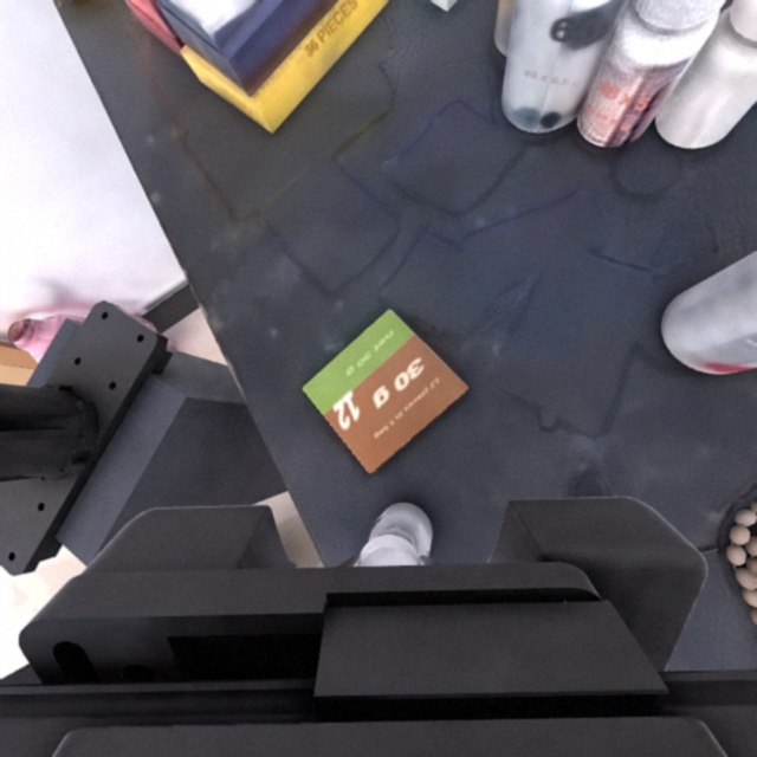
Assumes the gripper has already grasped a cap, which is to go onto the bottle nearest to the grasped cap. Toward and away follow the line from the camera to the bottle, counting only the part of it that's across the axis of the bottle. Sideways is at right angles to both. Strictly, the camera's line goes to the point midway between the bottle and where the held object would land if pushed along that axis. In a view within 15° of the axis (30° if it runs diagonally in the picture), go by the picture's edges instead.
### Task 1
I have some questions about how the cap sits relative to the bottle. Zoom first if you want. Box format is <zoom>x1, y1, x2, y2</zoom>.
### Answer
<zoom>340, 500, 470, 630</zoom>
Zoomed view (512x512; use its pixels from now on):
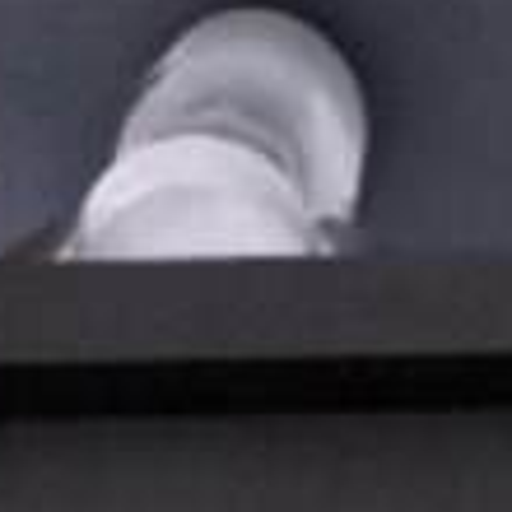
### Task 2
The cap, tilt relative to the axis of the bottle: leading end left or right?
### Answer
left
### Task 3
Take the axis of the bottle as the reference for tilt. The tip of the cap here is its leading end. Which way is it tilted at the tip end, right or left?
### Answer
left
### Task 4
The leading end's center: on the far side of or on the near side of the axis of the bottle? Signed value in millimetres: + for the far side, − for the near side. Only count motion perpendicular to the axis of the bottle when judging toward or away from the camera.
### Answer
-0.3
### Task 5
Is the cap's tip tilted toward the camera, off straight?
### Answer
Yes.
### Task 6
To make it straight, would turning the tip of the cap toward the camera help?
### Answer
No
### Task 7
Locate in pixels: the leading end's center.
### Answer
[195, 247]
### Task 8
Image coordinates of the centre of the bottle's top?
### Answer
[213, 215]
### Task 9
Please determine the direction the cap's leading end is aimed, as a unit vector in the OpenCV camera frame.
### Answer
[0.02, -0.04, 1.00]
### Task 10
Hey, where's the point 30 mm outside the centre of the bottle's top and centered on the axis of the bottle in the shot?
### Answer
[168, 325]
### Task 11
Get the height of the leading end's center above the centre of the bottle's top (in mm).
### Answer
11.6 mm
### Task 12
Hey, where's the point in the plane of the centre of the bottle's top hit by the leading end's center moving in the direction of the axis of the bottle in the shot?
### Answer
[211, 210]
